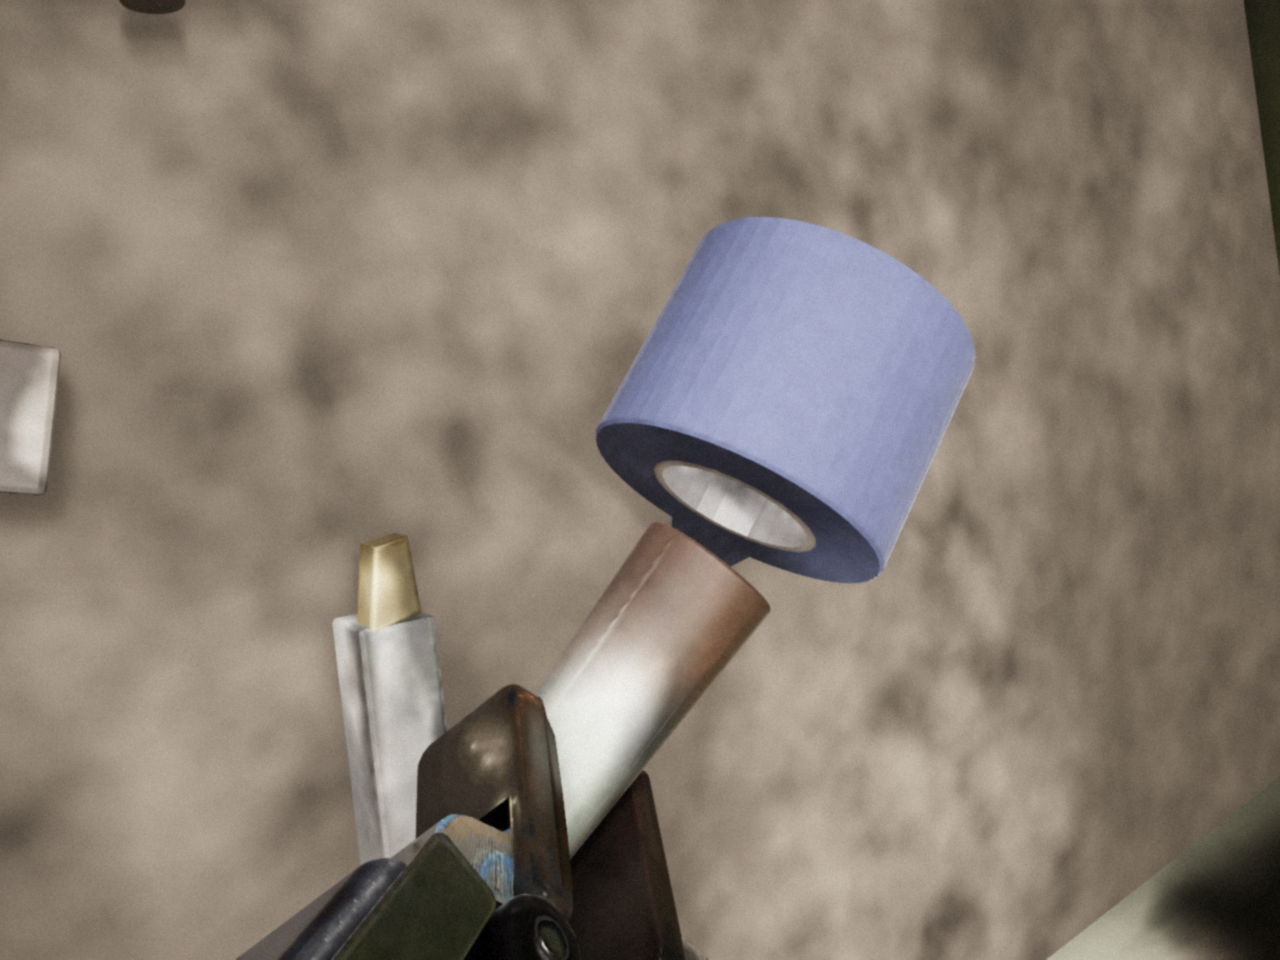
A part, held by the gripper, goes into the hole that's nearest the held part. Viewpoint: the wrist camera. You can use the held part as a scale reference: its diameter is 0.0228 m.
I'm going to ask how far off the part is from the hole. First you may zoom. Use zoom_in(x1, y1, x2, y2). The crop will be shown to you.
zoom_in(480, 390, 1050, 960)
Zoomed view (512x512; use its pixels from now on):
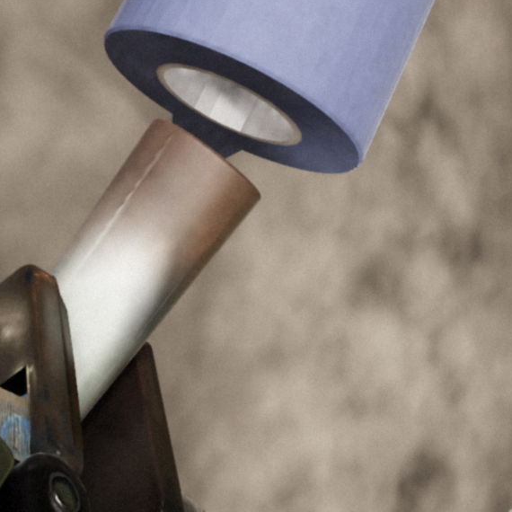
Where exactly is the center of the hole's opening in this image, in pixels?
(227, 105)
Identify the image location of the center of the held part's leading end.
(208, 156)
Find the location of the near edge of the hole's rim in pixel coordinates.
(237, 86)
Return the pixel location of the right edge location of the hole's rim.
(293, 138)
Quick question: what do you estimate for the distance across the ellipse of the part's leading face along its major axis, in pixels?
134
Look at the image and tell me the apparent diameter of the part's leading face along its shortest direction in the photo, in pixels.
17
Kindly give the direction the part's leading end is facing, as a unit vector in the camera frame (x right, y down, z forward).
[0.60, -0.78, 0.15]
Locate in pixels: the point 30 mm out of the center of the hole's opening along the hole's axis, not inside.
(151, 257)
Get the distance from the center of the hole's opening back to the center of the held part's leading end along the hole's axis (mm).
10.9
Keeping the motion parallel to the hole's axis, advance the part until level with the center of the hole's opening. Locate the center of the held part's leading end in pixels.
(235, 101)
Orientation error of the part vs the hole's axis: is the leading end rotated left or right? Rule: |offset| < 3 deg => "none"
right
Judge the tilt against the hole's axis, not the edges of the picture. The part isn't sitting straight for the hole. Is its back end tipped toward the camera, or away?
Away
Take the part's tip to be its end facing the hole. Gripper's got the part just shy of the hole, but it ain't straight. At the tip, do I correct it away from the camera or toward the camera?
Away
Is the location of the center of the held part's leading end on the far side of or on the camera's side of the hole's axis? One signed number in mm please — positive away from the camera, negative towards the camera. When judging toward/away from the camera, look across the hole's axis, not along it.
-4.2
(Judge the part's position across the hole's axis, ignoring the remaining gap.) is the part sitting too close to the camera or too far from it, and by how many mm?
too close to the camera, 4.2 mm
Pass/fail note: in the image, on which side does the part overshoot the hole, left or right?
Right
